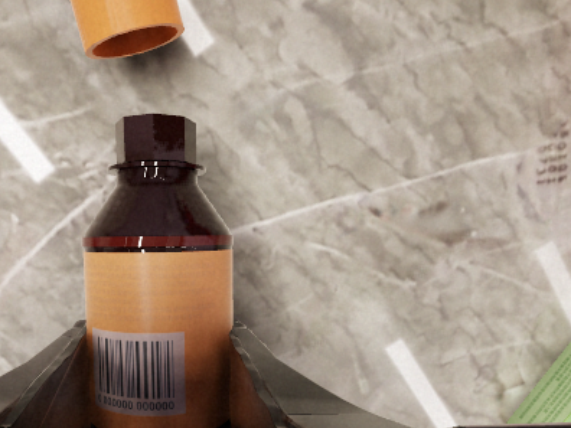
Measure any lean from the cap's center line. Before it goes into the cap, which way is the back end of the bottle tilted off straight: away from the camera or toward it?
The back end is tilted 10° toward the camera.

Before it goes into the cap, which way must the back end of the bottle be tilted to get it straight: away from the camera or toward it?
The back end must be tilted 10° away from the camera.

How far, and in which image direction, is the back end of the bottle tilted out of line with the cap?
14° to the left

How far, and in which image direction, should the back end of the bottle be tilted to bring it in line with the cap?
14° to the right
